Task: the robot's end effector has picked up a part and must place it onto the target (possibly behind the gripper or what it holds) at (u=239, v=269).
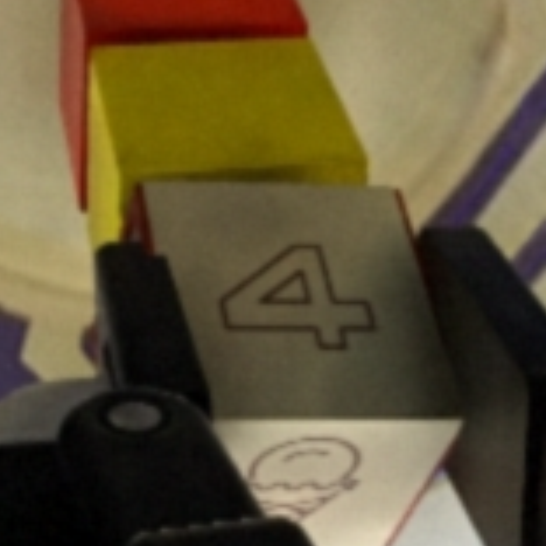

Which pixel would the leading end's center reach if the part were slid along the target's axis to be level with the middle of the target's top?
(228, 229)
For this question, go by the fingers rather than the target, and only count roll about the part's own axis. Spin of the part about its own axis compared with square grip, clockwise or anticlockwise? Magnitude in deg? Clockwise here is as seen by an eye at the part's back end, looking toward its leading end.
8° clockwise
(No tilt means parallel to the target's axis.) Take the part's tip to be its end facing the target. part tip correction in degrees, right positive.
-4
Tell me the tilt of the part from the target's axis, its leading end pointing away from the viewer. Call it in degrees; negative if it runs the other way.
-15
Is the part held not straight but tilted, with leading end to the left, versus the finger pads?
yes
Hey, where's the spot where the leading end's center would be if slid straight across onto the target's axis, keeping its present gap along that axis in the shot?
(249, 300)
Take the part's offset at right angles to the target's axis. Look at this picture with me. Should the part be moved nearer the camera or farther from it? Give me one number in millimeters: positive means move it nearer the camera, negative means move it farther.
-6.2 mm
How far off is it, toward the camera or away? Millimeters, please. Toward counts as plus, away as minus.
+6.2 mm
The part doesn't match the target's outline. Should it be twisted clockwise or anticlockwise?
anticlockwise
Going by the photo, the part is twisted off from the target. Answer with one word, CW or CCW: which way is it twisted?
CW
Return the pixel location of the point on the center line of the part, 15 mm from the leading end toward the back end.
(262, 373)
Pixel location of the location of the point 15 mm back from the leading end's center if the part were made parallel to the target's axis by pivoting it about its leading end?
(265, 347)
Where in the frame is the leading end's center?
(238, 259)
